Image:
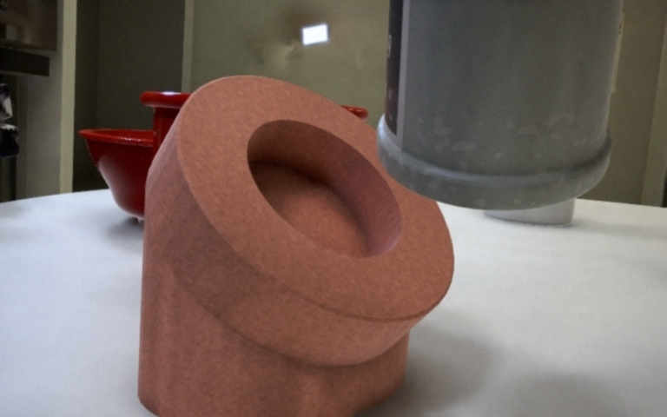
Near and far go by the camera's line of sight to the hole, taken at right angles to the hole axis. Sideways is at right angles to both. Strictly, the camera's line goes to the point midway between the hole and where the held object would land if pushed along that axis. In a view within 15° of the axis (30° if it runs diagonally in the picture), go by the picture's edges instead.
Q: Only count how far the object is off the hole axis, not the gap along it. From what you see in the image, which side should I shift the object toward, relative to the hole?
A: The left
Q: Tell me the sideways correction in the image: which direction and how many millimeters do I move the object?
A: Left, 23.6 mm
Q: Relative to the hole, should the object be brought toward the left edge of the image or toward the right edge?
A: It should be brought toward the left edge.
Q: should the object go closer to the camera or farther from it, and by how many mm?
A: farther from the camera, 22.2 mm
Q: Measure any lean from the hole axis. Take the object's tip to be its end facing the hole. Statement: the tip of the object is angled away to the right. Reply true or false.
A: true
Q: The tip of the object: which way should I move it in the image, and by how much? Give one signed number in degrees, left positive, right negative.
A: 35°
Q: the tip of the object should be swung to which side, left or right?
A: left
